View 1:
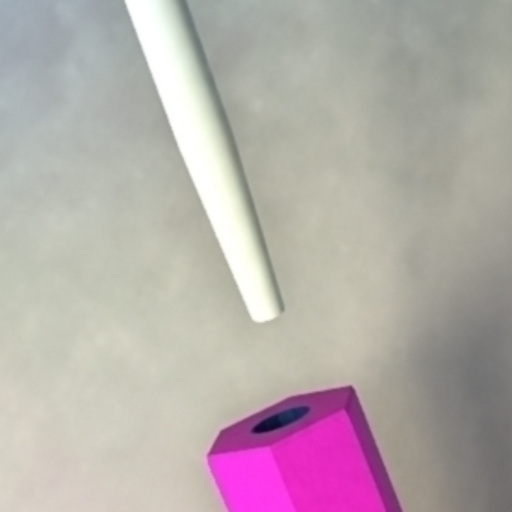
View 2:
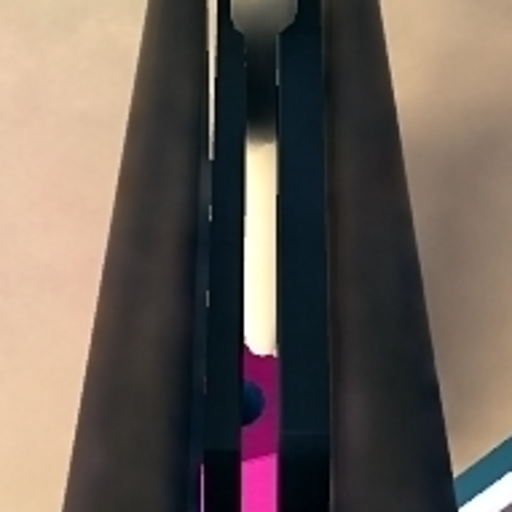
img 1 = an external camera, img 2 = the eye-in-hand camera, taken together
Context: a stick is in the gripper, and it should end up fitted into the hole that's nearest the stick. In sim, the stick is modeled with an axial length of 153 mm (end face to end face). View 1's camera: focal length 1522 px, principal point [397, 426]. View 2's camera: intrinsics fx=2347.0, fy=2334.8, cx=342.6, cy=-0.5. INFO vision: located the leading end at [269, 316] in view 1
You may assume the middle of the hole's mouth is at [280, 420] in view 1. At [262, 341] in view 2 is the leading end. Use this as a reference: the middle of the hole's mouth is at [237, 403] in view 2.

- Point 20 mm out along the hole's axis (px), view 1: [199, 220]
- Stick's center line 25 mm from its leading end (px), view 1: [179, 65]
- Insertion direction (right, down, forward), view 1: [0.35, 0.90, 0.26]
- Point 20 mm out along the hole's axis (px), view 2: [232, 302]
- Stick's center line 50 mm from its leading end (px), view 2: [263, 176]
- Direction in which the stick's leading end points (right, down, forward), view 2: [-0.03, 0.41, 0.91]
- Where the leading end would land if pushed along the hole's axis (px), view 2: [264, 385]
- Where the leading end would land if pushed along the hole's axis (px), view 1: [305, 404]
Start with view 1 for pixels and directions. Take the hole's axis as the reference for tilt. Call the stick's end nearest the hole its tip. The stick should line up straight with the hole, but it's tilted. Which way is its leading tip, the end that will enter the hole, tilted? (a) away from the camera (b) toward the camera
a
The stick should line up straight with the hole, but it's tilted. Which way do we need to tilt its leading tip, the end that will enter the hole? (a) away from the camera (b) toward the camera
b
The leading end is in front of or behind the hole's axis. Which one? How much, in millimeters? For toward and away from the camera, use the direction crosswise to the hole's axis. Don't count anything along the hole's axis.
Behind, 2.2 mm
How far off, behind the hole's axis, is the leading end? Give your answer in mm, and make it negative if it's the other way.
2.2
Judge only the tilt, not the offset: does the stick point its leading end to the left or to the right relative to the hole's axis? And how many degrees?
Left, 2°
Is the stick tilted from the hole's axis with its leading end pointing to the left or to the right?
Left
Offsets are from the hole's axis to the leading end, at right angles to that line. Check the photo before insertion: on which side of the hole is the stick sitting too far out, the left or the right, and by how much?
The right, 2.7 mm
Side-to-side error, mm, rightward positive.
2.7 mm
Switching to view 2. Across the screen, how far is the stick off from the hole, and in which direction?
2.9 mm to the right
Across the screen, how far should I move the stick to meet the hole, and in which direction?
2.9 mm to the left
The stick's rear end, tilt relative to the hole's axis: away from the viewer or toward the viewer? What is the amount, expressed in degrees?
Toward, 15°
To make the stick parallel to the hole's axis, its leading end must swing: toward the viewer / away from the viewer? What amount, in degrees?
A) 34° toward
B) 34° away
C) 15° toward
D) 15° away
C
